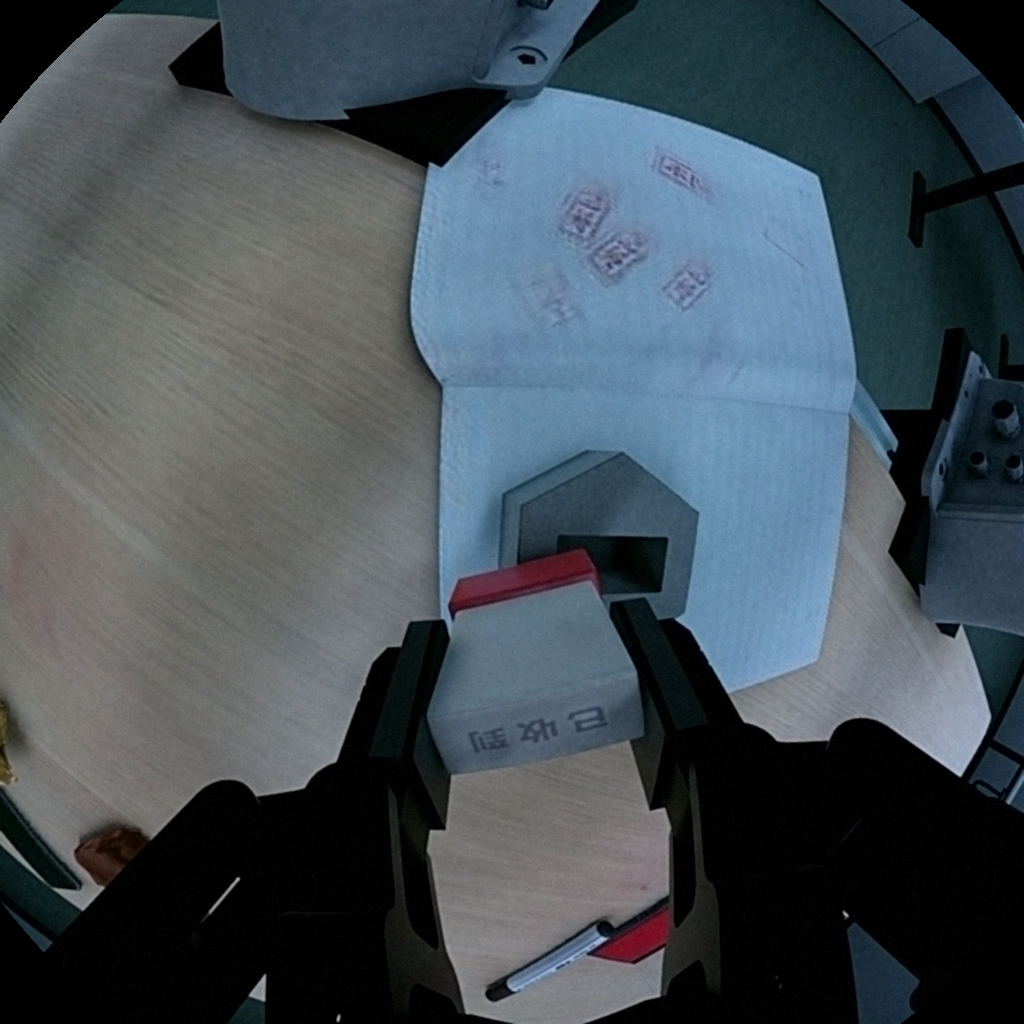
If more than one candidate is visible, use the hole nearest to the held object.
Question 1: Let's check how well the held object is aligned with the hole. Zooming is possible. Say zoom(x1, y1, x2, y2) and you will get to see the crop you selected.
zoom(260, 310, 790, 840)
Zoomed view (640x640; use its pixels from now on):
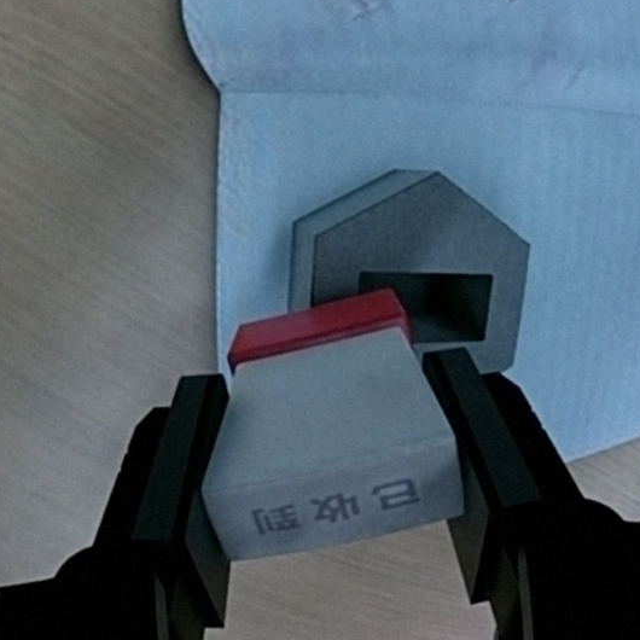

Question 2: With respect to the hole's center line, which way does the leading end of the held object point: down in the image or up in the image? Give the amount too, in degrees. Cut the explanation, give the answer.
up, 1°

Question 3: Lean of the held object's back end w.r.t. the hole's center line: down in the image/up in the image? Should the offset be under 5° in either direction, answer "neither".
neither

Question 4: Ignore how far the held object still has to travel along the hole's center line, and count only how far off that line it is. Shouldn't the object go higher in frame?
Yes

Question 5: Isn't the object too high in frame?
No
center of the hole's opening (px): (426, 308)
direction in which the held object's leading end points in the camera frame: [0.01, -0.17, 0.99]
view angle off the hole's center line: 28°
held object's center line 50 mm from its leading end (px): (331, 451)
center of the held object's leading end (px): (322, 341)
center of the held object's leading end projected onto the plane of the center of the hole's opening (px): (318, 334)

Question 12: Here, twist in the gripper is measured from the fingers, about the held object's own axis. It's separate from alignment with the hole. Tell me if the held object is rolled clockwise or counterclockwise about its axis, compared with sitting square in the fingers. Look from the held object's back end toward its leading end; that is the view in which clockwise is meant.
counterclockwise

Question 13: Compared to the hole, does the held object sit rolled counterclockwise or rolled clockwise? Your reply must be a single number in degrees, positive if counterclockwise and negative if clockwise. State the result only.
18

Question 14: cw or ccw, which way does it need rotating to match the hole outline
cw
